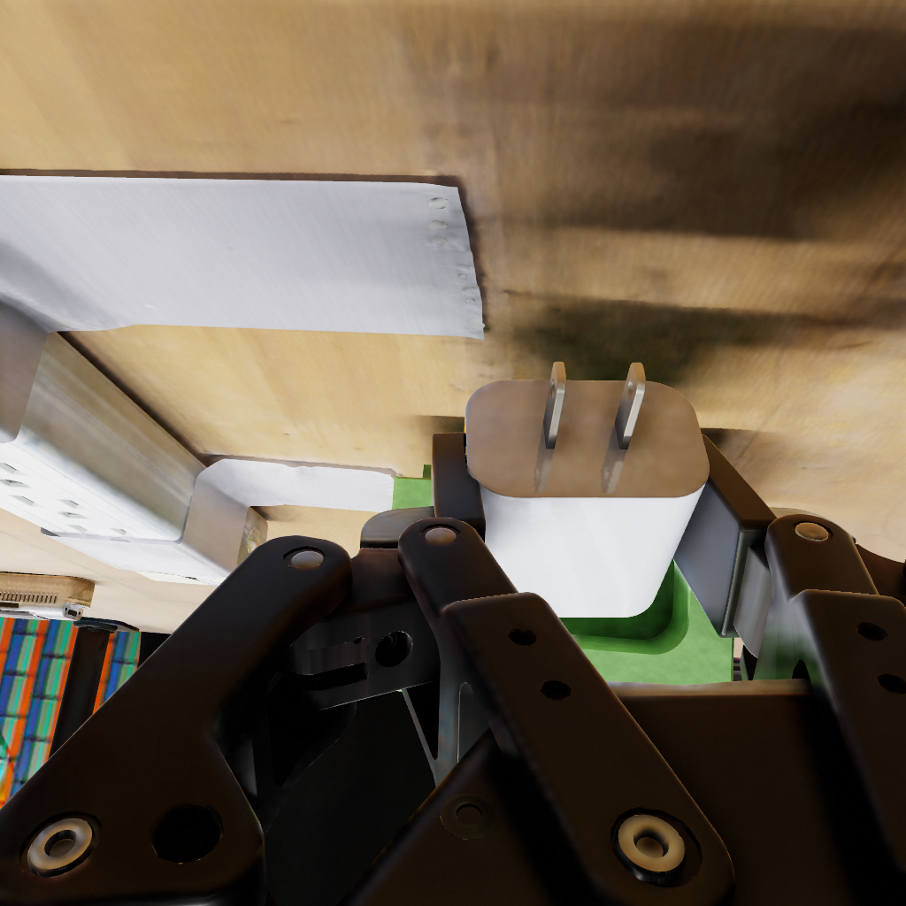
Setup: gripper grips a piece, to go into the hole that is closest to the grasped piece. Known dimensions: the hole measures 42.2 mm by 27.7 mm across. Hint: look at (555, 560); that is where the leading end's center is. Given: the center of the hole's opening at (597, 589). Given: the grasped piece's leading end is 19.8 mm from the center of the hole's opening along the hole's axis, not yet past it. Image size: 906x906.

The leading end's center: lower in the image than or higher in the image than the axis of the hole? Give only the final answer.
Higher
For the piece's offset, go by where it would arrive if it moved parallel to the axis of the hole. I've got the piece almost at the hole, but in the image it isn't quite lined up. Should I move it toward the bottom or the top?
bottom
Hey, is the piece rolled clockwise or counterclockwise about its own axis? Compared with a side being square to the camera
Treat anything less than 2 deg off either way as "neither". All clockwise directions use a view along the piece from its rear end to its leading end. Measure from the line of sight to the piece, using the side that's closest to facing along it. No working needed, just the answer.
Counterclockwise
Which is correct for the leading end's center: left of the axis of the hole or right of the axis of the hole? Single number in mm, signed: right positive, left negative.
-10
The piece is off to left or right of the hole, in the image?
Left
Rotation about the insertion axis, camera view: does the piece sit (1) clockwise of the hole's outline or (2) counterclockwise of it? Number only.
2
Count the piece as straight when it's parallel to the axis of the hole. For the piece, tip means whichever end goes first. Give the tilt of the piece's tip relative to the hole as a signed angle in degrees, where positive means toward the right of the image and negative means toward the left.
-7.8°
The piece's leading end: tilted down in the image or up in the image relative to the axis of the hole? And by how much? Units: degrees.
Down, 33.0 deg
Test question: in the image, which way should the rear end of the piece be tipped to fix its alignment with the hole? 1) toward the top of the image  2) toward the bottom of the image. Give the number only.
2
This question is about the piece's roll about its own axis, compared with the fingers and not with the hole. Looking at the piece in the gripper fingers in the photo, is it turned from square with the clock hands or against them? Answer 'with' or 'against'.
with
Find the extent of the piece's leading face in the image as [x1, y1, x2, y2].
[456, 508, 662, 618]
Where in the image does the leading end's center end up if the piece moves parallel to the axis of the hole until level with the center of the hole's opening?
(555, 558)
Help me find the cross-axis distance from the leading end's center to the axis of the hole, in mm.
12 mm
